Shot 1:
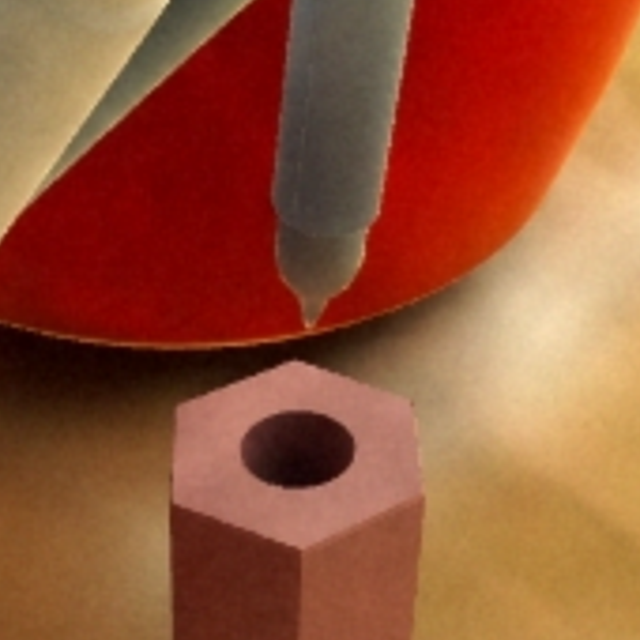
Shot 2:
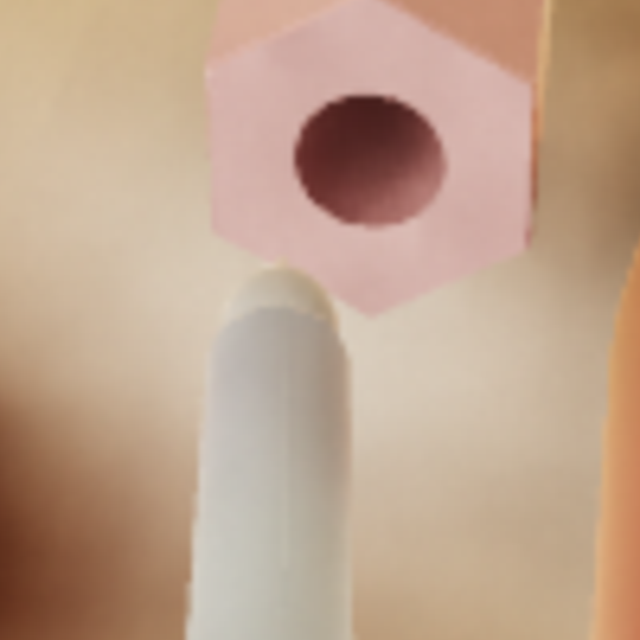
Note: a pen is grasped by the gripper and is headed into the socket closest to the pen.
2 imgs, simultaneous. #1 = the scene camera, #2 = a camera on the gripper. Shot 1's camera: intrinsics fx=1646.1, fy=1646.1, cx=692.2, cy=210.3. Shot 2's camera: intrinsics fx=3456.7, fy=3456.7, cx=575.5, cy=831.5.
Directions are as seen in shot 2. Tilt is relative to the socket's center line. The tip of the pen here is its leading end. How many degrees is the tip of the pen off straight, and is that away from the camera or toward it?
7°, away from the camera
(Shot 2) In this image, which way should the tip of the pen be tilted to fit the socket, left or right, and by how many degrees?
Right, 4 degrees
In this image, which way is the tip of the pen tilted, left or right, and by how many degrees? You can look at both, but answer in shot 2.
Left, 4 degrees
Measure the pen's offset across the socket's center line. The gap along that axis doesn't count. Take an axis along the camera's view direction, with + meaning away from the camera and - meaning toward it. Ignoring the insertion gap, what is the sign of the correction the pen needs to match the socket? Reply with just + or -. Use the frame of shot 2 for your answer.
-
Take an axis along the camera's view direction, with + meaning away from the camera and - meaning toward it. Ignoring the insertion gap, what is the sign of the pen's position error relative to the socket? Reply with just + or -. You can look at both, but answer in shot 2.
+
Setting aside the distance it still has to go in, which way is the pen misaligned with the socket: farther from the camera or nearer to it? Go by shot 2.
Farther
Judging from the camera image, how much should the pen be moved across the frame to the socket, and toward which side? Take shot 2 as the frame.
4.2 mm toward the right
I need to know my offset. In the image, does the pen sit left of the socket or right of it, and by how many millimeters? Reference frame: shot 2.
Left of it, 4.2 mm
